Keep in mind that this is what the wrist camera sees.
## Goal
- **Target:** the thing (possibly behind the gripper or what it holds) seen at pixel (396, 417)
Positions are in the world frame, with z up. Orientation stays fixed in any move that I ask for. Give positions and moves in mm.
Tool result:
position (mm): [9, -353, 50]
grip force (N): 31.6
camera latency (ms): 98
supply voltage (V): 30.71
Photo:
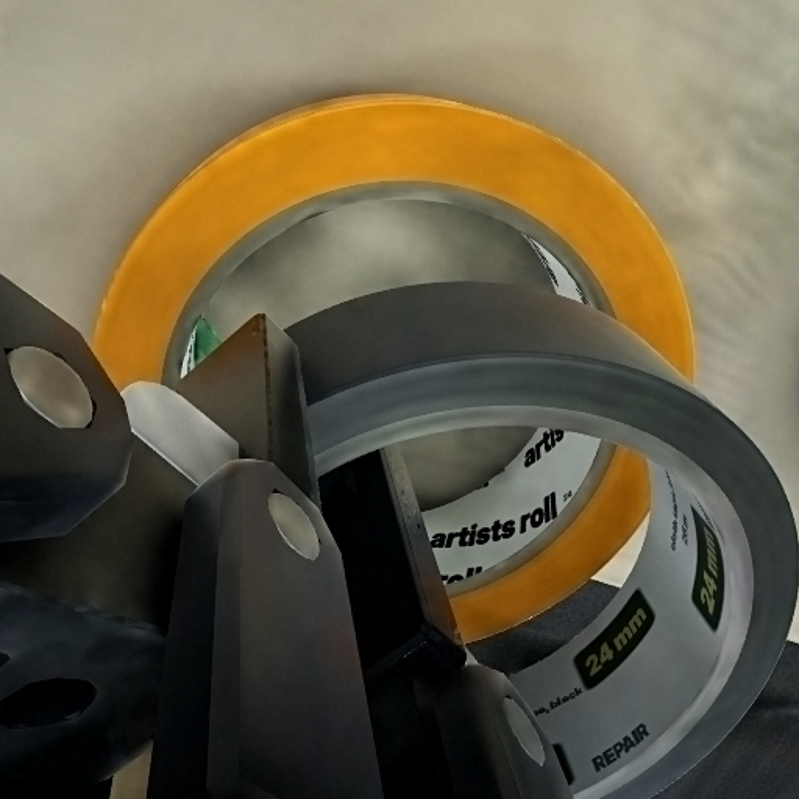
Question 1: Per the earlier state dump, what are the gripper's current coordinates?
[9, -353, 50]

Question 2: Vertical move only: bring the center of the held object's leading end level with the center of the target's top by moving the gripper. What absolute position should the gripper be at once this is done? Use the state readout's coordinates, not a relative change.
[9, -353, 41]
